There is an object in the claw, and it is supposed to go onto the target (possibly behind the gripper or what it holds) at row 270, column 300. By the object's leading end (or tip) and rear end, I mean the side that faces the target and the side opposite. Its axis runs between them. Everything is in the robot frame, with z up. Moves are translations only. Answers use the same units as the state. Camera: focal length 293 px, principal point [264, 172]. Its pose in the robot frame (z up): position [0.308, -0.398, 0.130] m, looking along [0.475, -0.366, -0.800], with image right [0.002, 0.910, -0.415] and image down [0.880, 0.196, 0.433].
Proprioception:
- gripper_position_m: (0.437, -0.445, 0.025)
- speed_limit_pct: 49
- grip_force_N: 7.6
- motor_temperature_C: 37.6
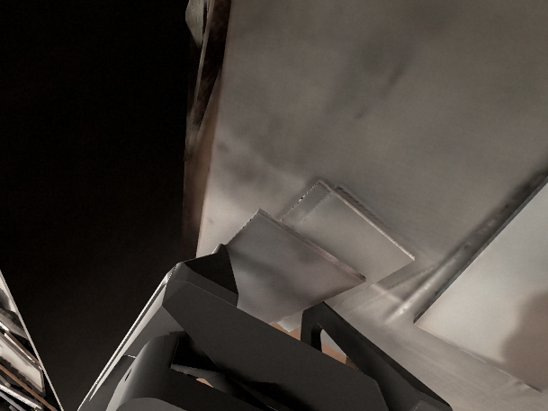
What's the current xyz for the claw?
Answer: (0.437, -0.445, 0.025)

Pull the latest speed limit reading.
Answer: 49%

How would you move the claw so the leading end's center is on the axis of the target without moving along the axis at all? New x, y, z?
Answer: (0.435, -0.424, 0.025)
